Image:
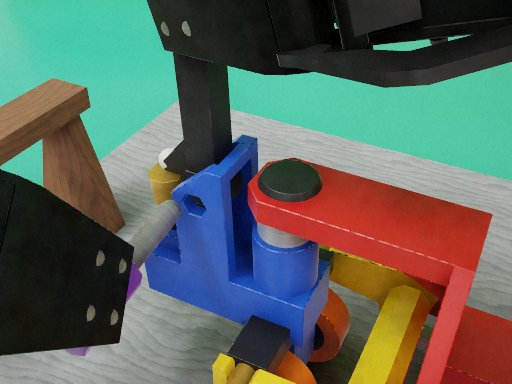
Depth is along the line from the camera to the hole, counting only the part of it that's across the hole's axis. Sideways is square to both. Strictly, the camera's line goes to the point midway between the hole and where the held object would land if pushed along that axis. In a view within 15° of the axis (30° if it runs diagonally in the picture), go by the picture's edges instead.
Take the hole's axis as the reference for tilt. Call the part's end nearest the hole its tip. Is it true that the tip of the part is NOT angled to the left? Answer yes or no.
no
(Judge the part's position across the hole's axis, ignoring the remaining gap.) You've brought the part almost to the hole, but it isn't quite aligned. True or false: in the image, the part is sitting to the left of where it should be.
True
